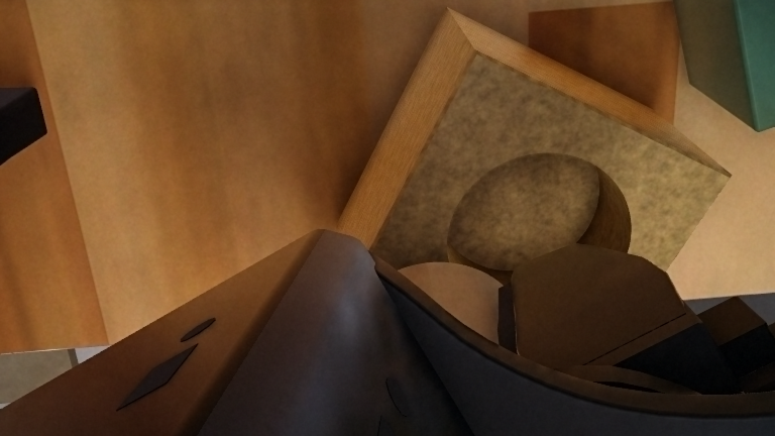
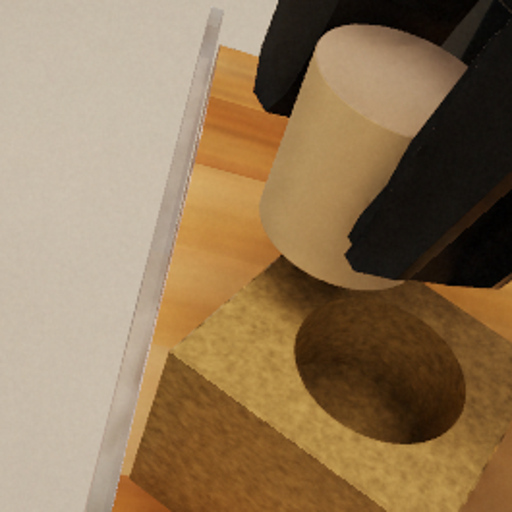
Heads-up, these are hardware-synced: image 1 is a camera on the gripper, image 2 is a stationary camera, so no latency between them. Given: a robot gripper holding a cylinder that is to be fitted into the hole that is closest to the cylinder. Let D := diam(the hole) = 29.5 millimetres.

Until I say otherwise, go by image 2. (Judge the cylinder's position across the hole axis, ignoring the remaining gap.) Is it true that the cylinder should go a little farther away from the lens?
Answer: No

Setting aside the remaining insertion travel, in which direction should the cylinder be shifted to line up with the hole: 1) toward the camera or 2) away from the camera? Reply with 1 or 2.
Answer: 1
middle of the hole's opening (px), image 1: (539, 240)
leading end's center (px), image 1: (434, 344)
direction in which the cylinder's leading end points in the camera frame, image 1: [-0.04, -0.40, 0.92]
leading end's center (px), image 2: (341, 228)
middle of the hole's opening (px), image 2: (382, 366)
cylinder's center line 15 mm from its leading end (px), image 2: (373, 158)
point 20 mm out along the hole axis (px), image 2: (429, 283)
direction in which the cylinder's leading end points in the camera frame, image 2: [-0.34, 0.68, 0.65]
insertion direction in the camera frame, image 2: [-0.33, 0.68, 0.66]
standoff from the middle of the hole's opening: 10.6 mm
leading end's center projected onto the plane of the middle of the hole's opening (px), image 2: (322, 271)
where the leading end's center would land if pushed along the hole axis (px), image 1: (427, 309)

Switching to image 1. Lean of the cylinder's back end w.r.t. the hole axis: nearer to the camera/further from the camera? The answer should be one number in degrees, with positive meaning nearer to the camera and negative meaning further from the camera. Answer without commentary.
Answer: +0.5

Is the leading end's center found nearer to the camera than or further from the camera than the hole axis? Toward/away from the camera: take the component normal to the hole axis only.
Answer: further

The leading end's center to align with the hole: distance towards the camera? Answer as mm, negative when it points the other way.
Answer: +5.7
